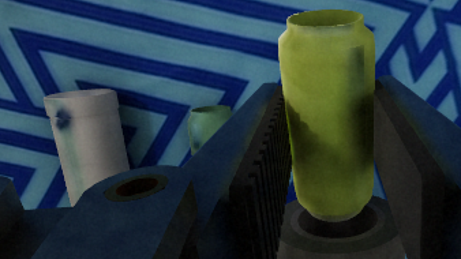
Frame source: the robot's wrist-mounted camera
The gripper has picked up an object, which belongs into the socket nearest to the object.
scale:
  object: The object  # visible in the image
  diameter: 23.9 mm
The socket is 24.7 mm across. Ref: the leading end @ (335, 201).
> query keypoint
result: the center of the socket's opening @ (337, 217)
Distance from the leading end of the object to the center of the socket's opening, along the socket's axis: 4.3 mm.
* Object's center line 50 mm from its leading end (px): (326, 43)
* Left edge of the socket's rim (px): (297, 218)
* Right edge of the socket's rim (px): (377, 216)
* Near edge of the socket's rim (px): (338, 238)
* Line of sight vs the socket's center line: 63°
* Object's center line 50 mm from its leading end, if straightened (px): (329, 35)
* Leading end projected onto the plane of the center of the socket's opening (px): (335, 214)

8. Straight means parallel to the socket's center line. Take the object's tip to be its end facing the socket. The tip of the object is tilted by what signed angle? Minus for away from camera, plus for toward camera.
-15°

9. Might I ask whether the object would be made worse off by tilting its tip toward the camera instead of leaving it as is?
No

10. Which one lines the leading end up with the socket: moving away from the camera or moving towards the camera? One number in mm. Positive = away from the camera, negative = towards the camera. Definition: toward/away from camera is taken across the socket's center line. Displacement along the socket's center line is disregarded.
-2.5

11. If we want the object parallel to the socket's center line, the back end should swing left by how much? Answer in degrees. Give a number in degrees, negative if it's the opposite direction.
-1

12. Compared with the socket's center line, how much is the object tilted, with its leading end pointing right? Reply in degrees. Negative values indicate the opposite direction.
1
